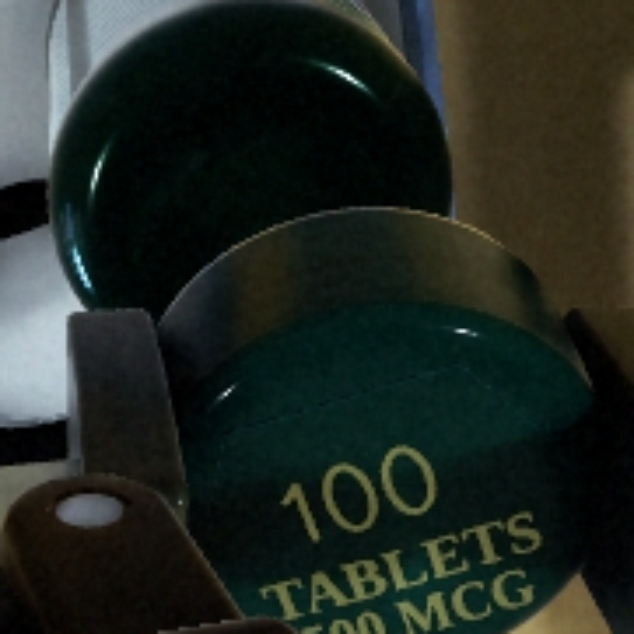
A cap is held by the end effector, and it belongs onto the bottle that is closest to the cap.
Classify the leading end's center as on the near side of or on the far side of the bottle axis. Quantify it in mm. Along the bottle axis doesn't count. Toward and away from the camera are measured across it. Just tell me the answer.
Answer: Near side, 2.9 mm

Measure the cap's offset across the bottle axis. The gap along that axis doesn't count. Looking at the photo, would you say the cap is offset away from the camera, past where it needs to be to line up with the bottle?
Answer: No

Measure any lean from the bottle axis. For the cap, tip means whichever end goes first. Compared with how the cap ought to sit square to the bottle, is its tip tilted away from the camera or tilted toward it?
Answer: Toward it

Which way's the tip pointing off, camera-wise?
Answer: Toward the camera.

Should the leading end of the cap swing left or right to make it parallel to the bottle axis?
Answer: Left

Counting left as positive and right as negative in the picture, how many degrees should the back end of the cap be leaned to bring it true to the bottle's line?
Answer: -4°
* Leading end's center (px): (352, 389)
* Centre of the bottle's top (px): (275, 276)
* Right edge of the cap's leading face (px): (564, 328)
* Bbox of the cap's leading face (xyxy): [138, 203, 568, 553]
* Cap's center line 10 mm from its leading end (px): (368, 456)
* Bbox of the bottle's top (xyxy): [137, 144, 413, 402]
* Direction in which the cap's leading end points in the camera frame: [-0.03, -0.55, 0.84]
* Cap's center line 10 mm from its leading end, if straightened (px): (370, 437)
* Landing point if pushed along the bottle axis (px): (299, 243)
